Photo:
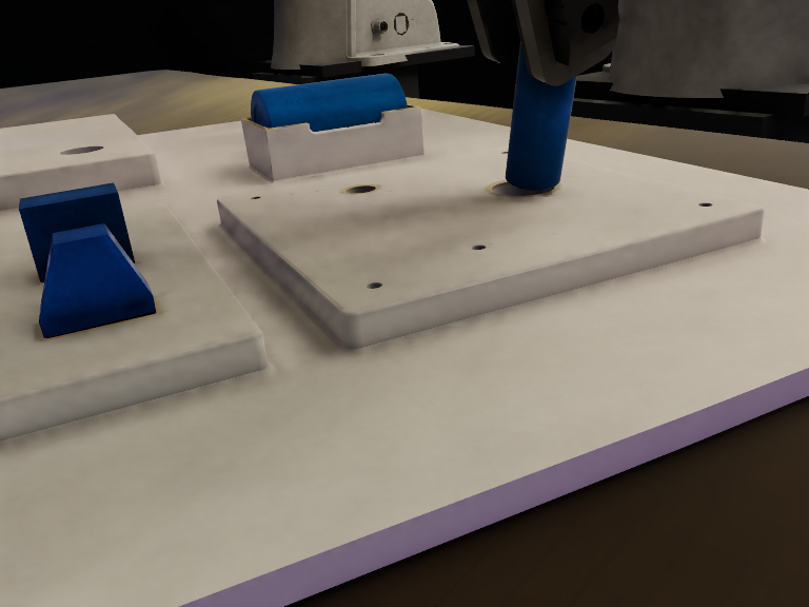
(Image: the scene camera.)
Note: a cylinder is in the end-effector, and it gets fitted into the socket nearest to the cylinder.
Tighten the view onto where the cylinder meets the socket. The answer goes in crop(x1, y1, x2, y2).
crop(430, 40, 620, 230)
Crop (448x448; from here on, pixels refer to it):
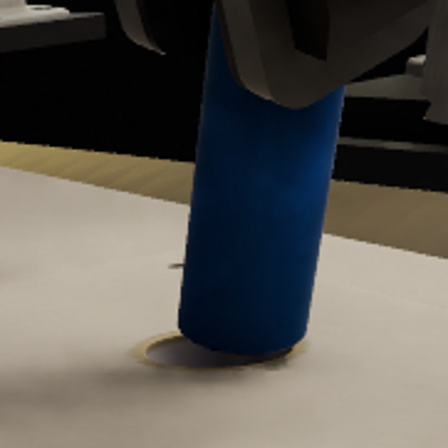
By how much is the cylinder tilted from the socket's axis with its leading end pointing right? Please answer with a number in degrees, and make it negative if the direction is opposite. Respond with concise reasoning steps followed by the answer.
Leading end at [241, 331]
20 mm back along its center line: [262, 167]
If it were straight, that would be at [239, 160]
The difference has a component of 22.6 px right
At about 8.87 px/mm, that's 22.6 / 8.87 = 2.5 mm
Its top leans asin(2.5 / 20) = 7° that way, so its leading end points left
Answer: -7
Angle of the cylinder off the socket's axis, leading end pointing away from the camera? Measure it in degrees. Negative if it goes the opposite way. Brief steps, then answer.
If it were straight, the cylinder would be seen about 76° from end-on
It's seen about 67° from end-on
Its top leans 76 - 67 = 9° towards the camera, so its leading end points away from the camera
Answer: 9
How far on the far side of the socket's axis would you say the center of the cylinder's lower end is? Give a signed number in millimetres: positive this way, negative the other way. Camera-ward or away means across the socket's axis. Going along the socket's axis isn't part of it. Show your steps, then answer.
Leading end at [241, 331], socket at [218, 347]
Gap along the axis ≈ 2.8 mm
Pushed straight in, it lands at [241, 354]
Its miss has a component of 7.1 px towards the camera
Scale that way ≈ 2.08 px/mm
Offset = 7.1 / 2.08 = 3.4 mm
Answer: -3.4
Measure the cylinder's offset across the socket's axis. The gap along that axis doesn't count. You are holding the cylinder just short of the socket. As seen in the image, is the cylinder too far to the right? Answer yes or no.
Yes
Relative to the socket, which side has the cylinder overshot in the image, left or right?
Right
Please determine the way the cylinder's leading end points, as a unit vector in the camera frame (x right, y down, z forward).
[-0.03, 0.84, 0.55]
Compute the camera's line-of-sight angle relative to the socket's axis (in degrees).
76
